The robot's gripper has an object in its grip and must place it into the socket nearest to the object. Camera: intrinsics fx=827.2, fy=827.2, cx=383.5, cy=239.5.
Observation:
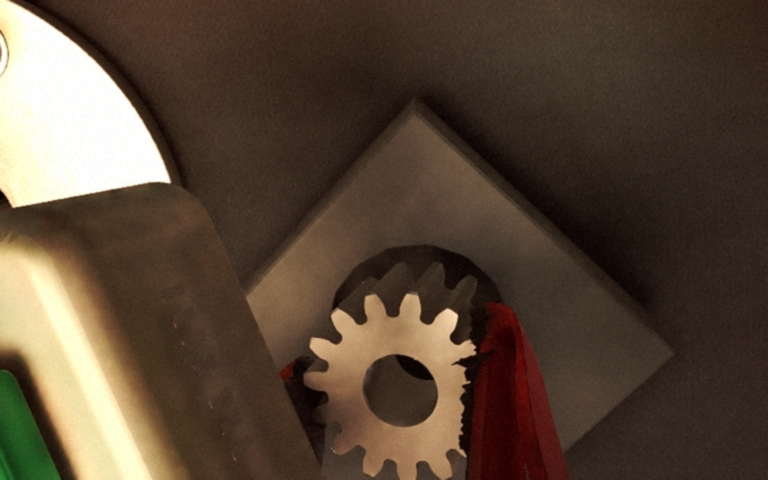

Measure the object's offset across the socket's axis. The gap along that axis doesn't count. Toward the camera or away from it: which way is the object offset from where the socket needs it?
Away
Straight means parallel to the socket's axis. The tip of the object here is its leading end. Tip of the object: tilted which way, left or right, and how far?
12.4° to the right
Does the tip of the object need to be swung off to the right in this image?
No.
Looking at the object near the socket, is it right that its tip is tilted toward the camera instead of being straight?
No
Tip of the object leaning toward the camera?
No
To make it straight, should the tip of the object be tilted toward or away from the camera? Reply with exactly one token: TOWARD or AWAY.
TOWARD
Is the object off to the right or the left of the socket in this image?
The right
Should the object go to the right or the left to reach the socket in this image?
The left
